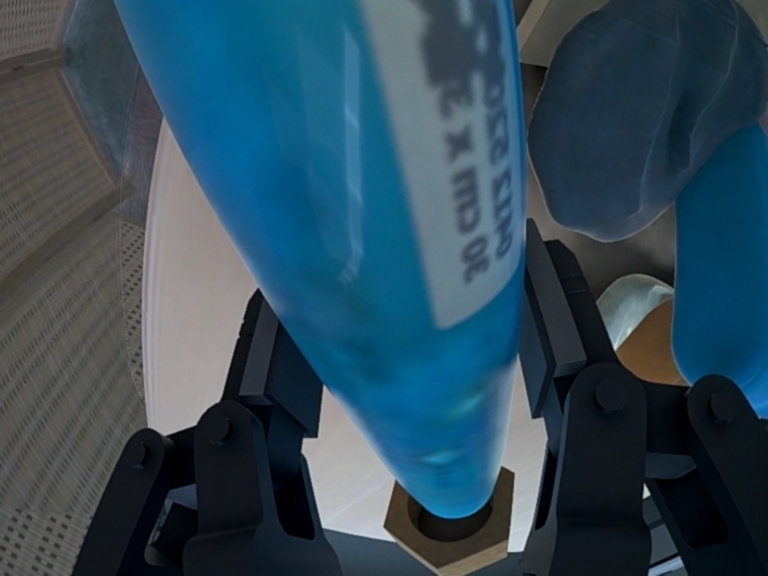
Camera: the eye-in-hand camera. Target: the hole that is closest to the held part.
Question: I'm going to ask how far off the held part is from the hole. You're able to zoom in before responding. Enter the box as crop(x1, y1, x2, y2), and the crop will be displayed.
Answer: crop(230, 156, 650, 576)
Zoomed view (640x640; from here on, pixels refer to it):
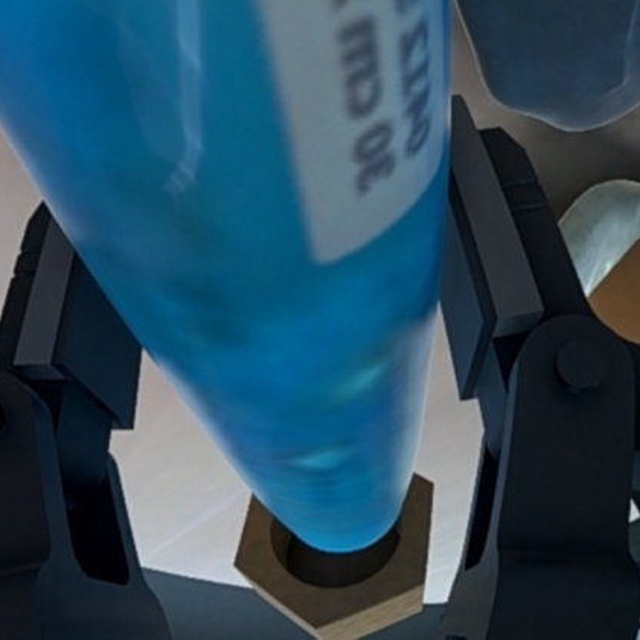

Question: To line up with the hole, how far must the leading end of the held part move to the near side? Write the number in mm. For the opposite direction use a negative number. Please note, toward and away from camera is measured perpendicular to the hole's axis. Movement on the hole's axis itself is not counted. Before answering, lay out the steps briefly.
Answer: Leading end at (341, 493), hole at (335, 526)
Gap along the axis ≈ 16.7 mm
Pushed straight in, it lands at (346, 510)
Its miss has a component of 12.7 px to the far side
Scale that way ≈ 2.38 px/mm
Offset = 12.7 / 2.38 = 5.3 mm
=> +5.3

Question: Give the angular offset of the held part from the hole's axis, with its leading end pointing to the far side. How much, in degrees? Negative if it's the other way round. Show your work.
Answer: If it were straight, the held part would be seen about 24° from end-on
It's seen about 14° from end-on
Its back end leans 24 - 14 = 10° to the near side, so its leading end points to the far side
=> +10

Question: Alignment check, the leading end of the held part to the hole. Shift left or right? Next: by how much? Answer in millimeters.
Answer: Left, 5.5 mm
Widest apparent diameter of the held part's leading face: 123 px
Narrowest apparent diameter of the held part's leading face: 114 px
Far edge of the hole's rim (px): (320, 472)
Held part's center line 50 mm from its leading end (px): (331, 452)
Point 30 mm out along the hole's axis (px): (325, 496)
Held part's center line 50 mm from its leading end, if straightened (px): (323, 425)
